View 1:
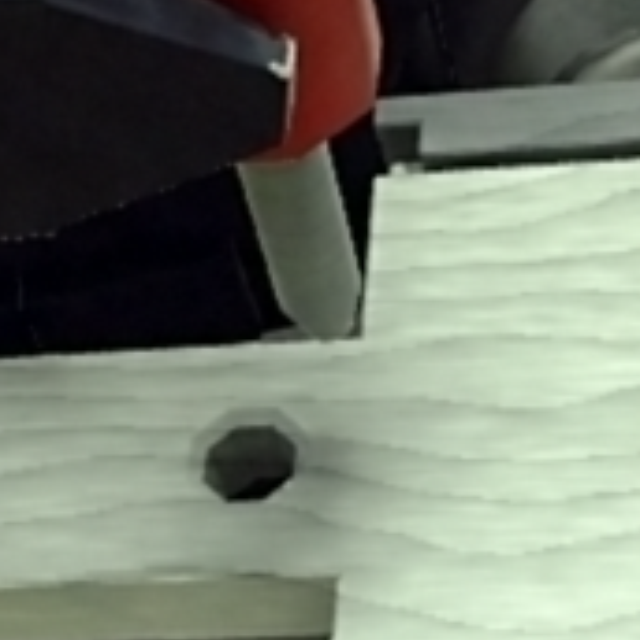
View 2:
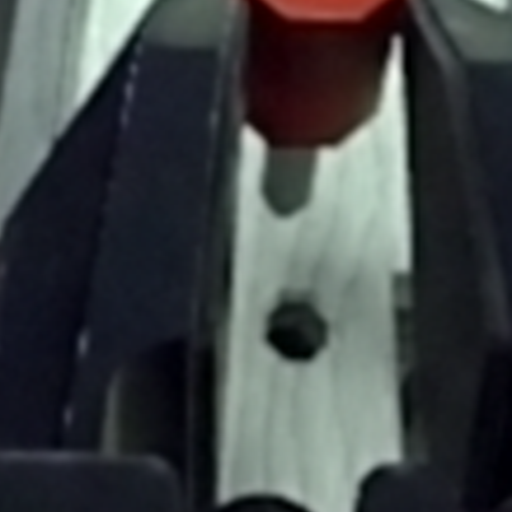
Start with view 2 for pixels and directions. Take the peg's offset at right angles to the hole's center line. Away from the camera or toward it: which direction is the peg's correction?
Toward the camera.
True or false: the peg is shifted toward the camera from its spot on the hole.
False
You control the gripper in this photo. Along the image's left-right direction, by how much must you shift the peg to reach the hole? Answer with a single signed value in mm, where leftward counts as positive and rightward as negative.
-5.3 mm
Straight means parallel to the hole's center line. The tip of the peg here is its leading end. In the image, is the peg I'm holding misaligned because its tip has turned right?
Yes
